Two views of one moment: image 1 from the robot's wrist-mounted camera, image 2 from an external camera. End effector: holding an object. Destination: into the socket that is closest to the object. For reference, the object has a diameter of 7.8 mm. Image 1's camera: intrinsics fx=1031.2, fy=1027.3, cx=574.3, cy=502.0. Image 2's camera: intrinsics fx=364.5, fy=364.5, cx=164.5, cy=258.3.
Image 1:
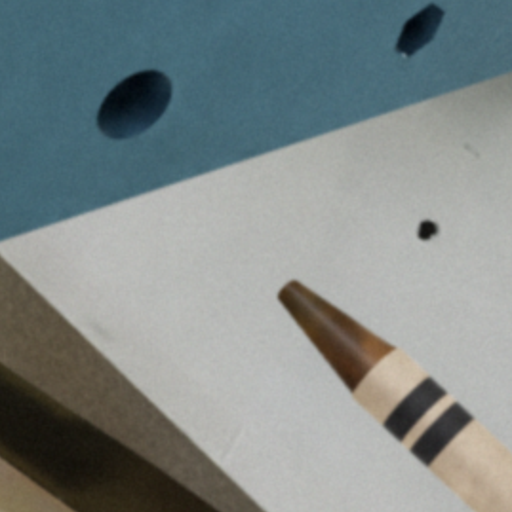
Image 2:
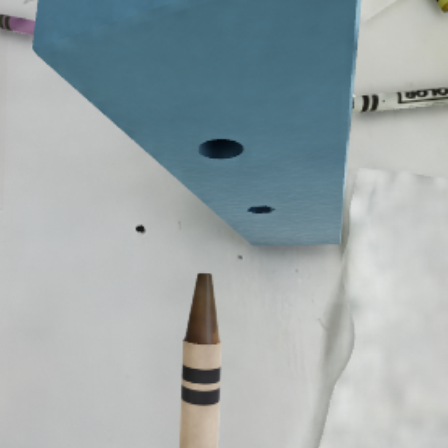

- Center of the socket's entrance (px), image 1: x=135, y=105
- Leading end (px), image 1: x=285, y=288
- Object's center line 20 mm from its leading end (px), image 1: x=417, y=411
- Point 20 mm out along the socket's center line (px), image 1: x=255, y=234
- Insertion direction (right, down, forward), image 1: [-0.68, -0.73, 0.05]
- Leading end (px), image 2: x=204, y=272
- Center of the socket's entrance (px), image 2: x=220, y=149
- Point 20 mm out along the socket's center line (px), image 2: x=216, y=243
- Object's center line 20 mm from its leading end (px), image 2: x=201, y=372
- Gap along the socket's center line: 26.1 mm
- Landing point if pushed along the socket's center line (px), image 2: x=209, y=150
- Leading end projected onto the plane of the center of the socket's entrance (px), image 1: x=131, y=121
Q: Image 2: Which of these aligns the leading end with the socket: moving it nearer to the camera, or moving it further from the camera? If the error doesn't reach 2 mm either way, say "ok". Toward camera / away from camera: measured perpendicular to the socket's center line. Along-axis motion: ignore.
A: ok
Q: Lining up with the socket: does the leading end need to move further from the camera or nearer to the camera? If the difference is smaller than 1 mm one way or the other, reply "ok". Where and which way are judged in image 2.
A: ok
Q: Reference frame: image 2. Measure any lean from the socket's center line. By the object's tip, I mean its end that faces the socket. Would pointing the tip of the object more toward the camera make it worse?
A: Yes
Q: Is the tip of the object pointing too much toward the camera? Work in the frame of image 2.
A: Yes
